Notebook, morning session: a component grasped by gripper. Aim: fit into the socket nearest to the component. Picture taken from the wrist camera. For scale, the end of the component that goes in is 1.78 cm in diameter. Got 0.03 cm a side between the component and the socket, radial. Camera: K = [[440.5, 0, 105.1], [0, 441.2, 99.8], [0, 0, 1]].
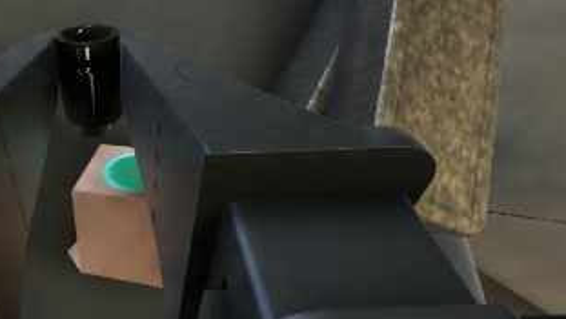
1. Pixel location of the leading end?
(95, 129)

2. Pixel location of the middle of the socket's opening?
(138, 170)

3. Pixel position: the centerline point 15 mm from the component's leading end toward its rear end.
(91, 83)

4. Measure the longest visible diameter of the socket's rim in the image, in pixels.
59

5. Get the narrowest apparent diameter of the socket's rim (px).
32

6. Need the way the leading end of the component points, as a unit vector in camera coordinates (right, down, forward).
[0.06, 0.90, 0.42]

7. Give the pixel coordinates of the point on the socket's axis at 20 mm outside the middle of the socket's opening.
(135, 113)

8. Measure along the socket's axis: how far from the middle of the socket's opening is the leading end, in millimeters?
16.8 mm

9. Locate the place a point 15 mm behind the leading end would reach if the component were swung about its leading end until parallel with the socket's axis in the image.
(90, 82)

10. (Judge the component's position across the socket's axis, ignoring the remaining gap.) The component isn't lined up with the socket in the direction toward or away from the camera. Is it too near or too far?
Too near

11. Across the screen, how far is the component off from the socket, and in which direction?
12.2 mm to the left

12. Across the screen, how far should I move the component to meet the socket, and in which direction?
12.2 mm to the right

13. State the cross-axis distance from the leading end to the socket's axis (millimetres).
12.5
